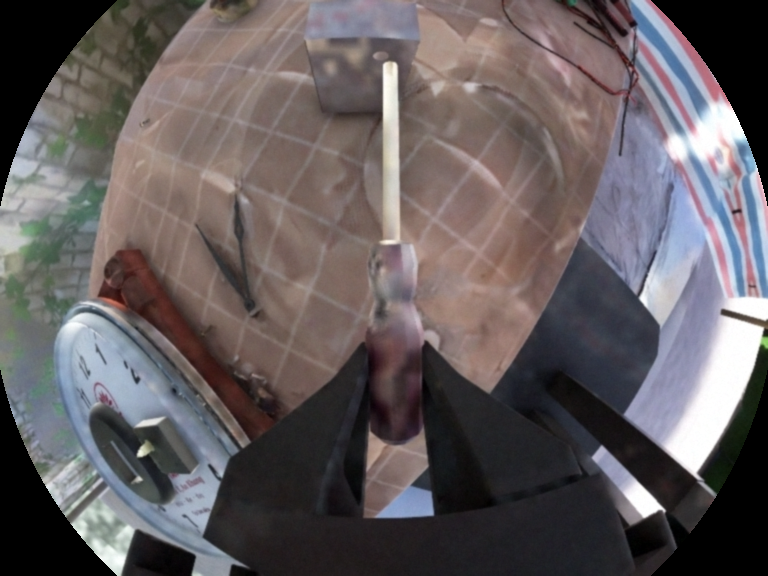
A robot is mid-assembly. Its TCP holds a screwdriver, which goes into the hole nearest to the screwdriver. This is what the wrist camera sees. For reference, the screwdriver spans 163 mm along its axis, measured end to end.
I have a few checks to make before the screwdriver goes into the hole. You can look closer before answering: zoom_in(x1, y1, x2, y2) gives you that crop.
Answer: zoom_in(340, 20, 440, 120)
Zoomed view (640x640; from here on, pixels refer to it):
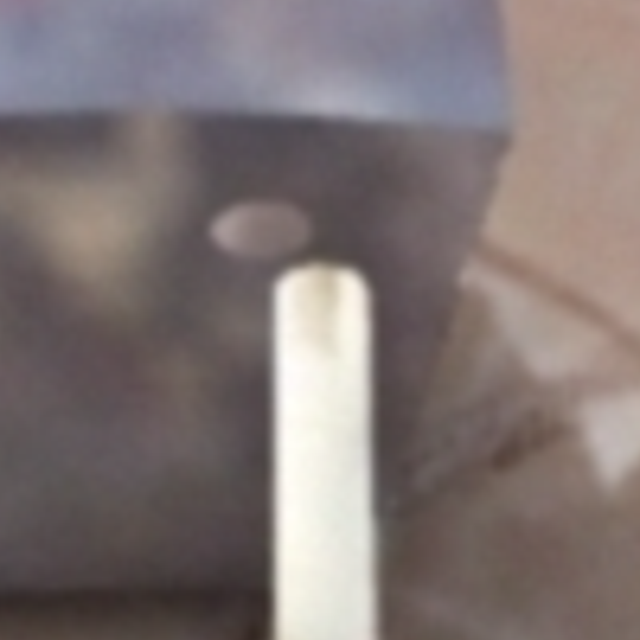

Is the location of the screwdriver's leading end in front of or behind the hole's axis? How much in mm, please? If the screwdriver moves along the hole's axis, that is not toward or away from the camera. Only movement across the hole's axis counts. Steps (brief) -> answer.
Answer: Leading end at (320, 290), hole at (262, 229)
Gap along the axis ≈ 9.7 mm
Pushed straight in, it lands at (316, 196)
Its miss has a component of 31.7 px toward the viewer
Scale that way ≈ 8.16 px/mm
Offset = 31.7 / 8.16 = 3.9 mm
So: 3.9 mm in front
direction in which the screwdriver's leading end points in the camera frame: [-0.03, -0.99, -0.11]
